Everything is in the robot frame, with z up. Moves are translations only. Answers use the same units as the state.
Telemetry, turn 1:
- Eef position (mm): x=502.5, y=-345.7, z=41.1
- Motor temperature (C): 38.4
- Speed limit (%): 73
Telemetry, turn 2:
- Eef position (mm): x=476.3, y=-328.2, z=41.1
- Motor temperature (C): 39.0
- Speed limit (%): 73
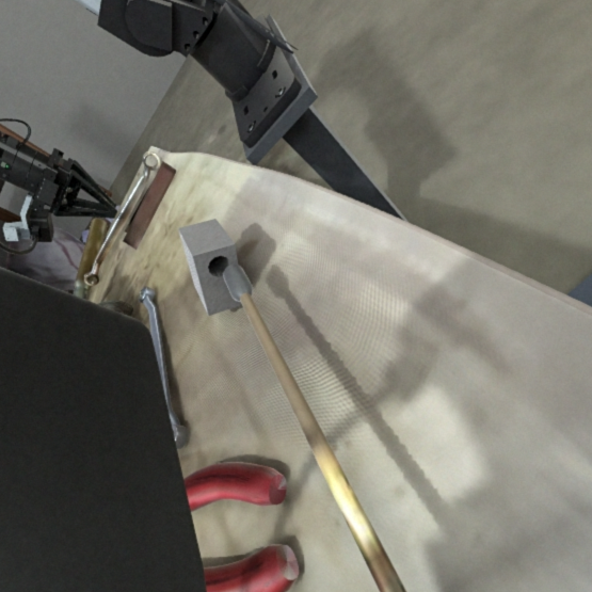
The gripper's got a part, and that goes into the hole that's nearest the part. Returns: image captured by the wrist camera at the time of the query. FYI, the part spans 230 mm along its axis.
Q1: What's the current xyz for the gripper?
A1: x=476.3, y=-328.2, z=41.1
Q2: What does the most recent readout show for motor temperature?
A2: 39.0 C
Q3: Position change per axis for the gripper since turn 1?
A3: x=-26.2, y=17.5, z=0.0
